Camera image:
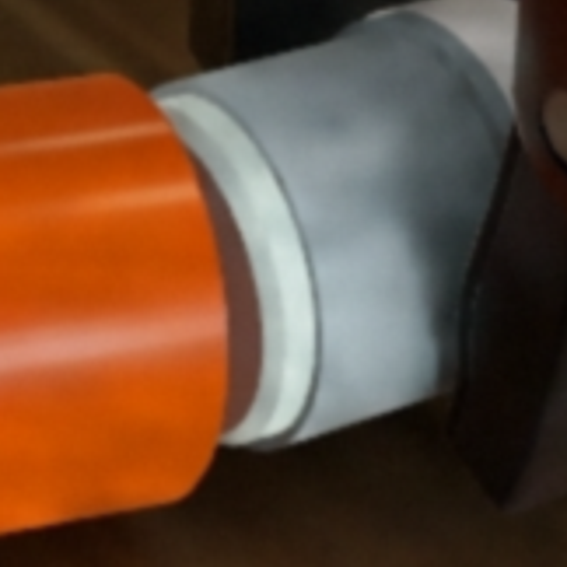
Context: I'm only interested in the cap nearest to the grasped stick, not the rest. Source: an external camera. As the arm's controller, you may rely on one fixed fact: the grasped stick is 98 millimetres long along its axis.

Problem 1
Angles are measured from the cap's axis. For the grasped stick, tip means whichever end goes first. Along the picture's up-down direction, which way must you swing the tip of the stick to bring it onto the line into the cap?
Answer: Upward

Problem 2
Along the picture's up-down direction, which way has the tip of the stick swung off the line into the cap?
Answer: Downward

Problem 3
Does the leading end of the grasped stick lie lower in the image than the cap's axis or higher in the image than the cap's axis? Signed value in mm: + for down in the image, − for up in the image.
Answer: 0

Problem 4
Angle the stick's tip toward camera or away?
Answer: away

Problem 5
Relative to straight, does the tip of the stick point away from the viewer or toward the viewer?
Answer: toward

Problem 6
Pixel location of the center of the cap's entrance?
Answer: [134, 287]

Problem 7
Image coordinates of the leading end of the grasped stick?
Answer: [172, 280]

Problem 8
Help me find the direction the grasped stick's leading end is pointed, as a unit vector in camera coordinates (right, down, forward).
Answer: [-0.86, 0.25, -0.44]

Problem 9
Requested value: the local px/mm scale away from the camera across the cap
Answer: 6.0

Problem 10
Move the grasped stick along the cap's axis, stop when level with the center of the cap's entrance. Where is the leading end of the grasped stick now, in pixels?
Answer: [135, 286]
